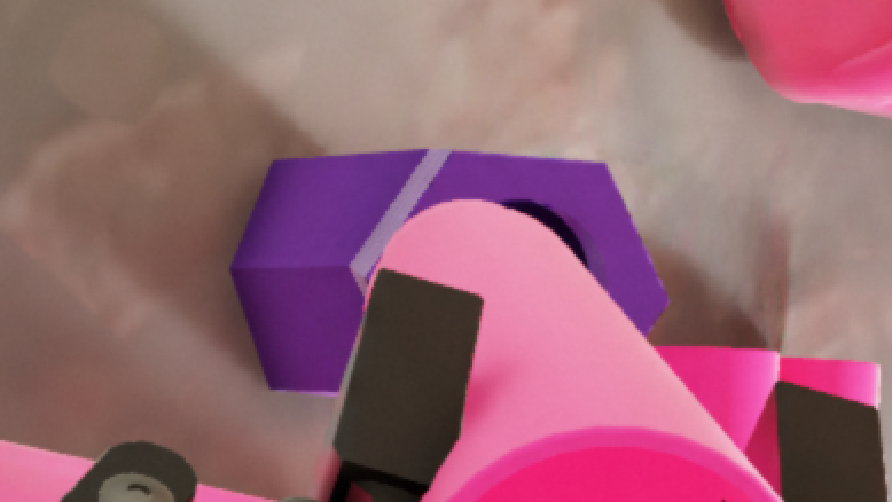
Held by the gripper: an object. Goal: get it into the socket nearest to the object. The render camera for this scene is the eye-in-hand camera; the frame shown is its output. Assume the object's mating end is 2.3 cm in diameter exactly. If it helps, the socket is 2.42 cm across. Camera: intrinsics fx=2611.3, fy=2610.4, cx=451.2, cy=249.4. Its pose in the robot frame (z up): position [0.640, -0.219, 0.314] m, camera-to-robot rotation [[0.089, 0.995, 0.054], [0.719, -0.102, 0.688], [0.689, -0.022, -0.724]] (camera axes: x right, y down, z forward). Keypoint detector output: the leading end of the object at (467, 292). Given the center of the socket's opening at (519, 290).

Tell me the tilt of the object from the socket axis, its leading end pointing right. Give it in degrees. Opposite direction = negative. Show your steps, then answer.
Leading end at (467, 292)
50 mm back along its center line: (491, 351)
If it were straight, that would be at (521, 322)
The difference has a component of 29.7 px left
At about 9.68 px/mm, that's 29.7 / 9.68 = 3.1 mm
Its rear end leans asin(3.1 / 50) = 4° that way, so its leading end points right
So: +4
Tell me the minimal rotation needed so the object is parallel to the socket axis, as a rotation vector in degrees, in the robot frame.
[-4, -3, -2]
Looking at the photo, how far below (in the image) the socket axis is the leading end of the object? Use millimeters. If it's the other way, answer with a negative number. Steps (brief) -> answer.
Leading end at (467, 292), socket at (519, 290)
Gap along the axis ≈ 32.5 mm
Pushed straight in, it lands at (439, 277)
Its miss has a component of 13.1 px toward the top of the picture
Scale that way ≈ 7.44 px/mm
Offset = 13.1 / 7.44 = 1.8 mm
So: -1.8
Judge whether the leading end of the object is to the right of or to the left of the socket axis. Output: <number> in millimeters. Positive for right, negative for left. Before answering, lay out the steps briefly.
Leading end at (467, 292), socket at (519, 290)
Gap along the axis ≈ 32.5 mm
Pushed straight in, it lands at (439, 277)
Its miss has a component of 79.3 px left
Scale that way ≈ 7.41 px/mm
Offset = 79.3 / 7.41 = 10.7 mm
So: -10.7
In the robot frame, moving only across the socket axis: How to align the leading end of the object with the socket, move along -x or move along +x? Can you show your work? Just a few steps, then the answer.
Move right ≈ 10.7 mm, along [0.09, 0.79, 0.61]
Move toward the bottom of the picture ≈ 1.8 mm, along [1.00, -0.07, -0.05]
x: 10.7 × 0.09 + 1.8 × 1.0 = 2.8 mm
So: +x
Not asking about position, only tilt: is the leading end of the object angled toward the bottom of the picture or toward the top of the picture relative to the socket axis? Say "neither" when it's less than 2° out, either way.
Up
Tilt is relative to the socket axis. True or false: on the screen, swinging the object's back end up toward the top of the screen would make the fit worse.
False
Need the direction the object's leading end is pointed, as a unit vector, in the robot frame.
[-0.06, 0.66, -0.75]
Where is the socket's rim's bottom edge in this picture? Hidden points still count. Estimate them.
(519, 380)
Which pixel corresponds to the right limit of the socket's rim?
(608, 289)
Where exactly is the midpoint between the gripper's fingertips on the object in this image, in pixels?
(592, 457)
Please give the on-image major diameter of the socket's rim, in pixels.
181 px
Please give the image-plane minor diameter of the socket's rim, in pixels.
178 px
